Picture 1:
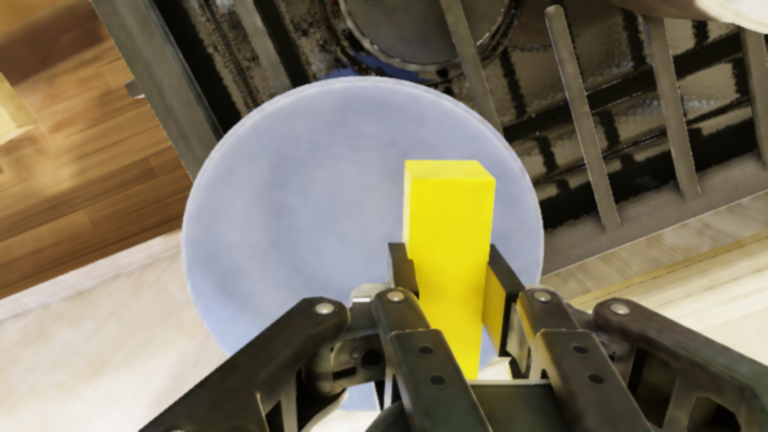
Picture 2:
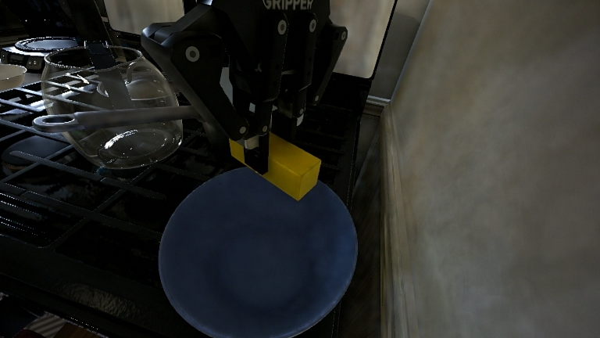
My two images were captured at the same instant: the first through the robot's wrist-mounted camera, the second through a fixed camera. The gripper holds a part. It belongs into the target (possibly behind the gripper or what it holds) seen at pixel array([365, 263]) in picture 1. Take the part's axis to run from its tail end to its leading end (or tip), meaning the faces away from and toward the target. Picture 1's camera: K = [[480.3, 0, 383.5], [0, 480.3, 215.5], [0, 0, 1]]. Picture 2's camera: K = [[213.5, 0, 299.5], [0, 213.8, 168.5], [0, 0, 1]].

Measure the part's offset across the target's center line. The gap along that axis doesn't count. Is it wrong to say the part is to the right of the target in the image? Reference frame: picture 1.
No
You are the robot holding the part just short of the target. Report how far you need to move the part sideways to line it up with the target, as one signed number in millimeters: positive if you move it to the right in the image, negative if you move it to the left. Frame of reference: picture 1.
-29.1 mm
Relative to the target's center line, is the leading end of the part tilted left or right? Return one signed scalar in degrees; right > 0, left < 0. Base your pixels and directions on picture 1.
+1
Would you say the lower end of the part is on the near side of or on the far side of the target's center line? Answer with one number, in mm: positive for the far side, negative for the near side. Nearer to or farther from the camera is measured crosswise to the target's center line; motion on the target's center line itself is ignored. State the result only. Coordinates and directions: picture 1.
-12.7
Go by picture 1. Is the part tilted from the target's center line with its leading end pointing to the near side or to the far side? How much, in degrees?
0°
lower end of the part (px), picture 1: (435, 264)
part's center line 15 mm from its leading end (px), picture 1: (441, 281)
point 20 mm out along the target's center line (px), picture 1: (366, 282)
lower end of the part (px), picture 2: (272, 169)
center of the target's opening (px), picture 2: (265, 225)
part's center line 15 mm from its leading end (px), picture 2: (272, 156)
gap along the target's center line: 40.7 mm
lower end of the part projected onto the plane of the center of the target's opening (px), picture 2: (271, 199)
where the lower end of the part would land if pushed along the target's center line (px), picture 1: (422, 228)
